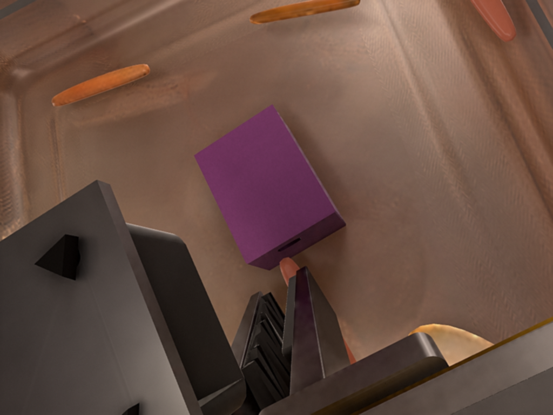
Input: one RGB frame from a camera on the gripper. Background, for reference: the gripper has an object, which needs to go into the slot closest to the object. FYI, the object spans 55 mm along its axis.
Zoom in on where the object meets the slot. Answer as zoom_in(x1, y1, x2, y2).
zoom_in(220, 200, 320, 300)
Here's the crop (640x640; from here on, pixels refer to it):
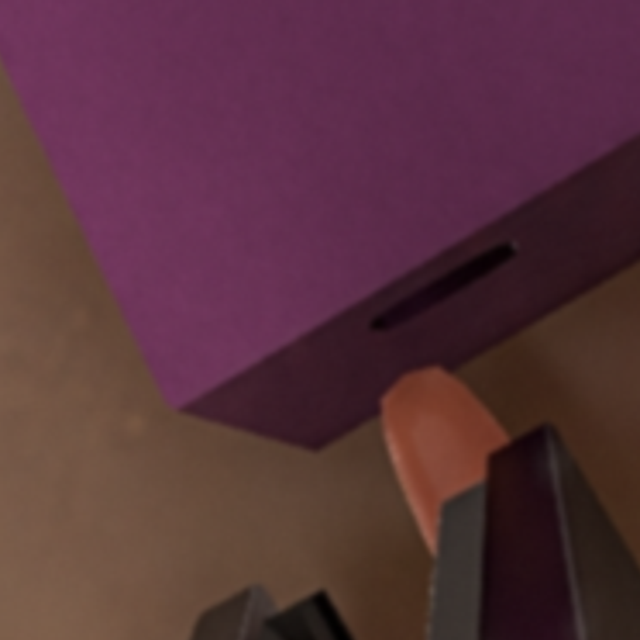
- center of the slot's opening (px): (444,287)
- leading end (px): (405,374)
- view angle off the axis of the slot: 75°
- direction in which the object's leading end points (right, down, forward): [-0.50, -0.84, 0.19]
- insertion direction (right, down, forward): [-0.44, -0.83, 0.35]
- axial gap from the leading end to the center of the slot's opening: 1.6 mm
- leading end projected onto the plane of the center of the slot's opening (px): (392,347)
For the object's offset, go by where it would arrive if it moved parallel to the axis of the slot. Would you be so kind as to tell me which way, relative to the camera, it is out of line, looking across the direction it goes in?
Away from the camera
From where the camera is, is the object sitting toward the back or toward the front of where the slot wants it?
back
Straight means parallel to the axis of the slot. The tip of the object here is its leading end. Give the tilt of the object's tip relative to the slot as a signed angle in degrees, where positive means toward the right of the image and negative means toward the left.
-3°
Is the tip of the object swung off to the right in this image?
No.
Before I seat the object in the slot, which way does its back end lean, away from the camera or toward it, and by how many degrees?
Away from the camera, by 9 degrees.
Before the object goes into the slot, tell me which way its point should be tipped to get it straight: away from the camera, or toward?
Away
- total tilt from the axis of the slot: 10°
